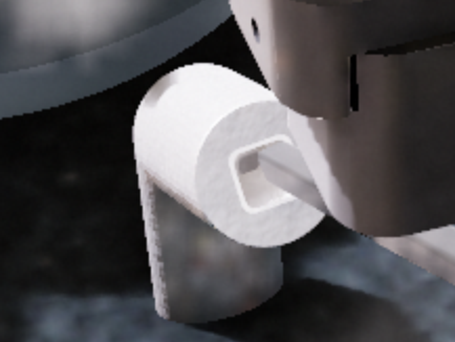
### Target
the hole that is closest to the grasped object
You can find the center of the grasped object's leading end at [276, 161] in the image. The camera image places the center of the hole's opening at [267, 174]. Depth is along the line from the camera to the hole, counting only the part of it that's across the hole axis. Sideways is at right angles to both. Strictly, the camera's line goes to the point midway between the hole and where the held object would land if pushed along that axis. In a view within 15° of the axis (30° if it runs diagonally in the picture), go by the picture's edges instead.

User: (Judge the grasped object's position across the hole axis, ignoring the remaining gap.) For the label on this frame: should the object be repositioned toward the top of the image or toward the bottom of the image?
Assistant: Bottom
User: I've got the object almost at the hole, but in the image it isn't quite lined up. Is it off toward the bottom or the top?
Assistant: top
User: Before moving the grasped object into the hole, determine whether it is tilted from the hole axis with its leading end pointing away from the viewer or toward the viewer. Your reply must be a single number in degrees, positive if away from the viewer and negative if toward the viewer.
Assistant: 1
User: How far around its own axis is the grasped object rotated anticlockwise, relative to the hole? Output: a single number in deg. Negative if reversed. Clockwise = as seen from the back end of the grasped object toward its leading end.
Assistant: 5
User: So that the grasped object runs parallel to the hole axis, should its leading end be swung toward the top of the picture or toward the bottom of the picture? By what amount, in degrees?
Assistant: up, 1°
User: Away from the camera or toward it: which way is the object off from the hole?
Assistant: toward
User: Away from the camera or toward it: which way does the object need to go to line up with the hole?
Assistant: away
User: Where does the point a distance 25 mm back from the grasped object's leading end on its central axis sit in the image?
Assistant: [312, 180]
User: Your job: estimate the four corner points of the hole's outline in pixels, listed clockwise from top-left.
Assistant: [231, 156], [285, 136], [302, 191], [248, 211]
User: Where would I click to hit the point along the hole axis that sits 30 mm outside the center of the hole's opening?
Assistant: [310, 201]
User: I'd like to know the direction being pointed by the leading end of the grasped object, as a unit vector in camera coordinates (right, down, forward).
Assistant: [-0.23, -0.13, 0.97]
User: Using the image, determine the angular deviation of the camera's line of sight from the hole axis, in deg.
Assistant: 16°
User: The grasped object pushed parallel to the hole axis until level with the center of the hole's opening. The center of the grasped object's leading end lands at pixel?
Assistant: [260, 151]
